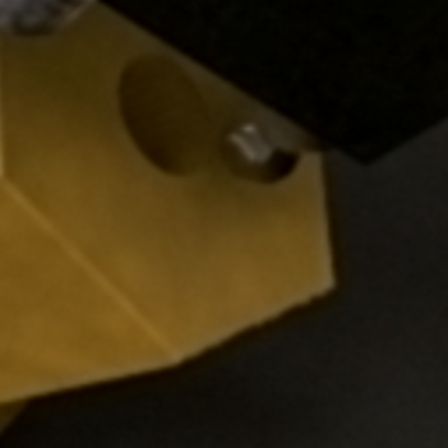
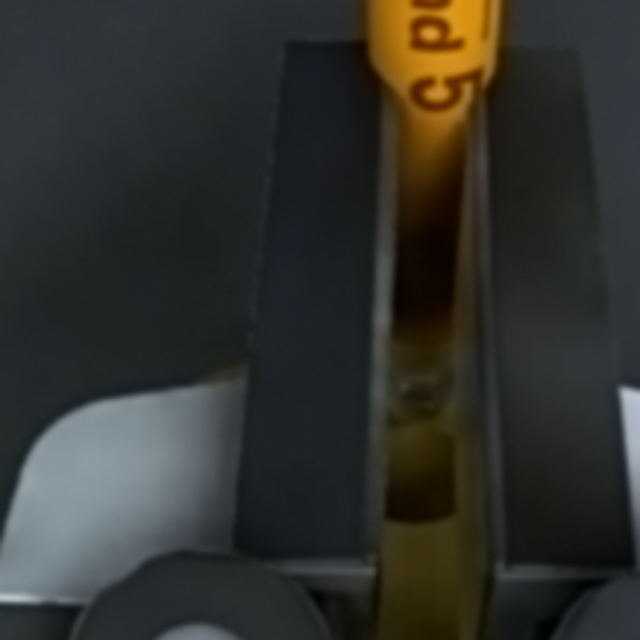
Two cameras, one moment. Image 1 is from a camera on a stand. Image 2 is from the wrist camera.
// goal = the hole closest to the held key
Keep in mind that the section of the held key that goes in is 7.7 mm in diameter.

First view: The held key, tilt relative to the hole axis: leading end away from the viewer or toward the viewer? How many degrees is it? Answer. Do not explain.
7° away

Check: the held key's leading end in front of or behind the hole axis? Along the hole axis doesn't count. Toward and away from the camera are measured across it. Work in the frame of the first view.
behind

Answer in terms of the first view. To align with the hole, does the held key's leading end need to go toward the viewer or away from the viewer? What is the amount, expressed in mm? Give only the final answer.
3.0 mm toward

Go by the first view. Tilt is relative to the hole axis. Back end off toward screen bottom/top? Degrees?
Toward screen top, 12°

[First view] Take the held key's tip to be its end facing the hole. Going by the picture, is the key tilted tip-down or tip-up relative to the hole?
tip-down
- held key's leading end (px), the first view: (241, 158)
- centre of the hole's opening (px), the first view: (166, 114)
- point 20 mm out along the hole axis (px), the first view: (394, 31)
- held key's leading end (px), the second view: (417, 397)
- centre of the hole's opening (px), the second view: (412, 473)
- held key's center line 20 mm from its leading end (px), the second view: (424, 229)
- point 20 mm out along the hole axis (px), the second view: (421, 263)
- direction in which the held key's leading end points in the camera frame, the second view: [0.01, 0.60, 0.80]
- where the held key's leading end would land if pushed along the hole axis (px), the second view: (416, 421)
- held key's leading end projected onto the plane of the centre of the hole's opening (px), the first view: (214, 166)

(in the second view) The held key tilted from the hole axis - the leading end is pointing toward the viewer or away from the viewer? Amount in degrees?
14° away
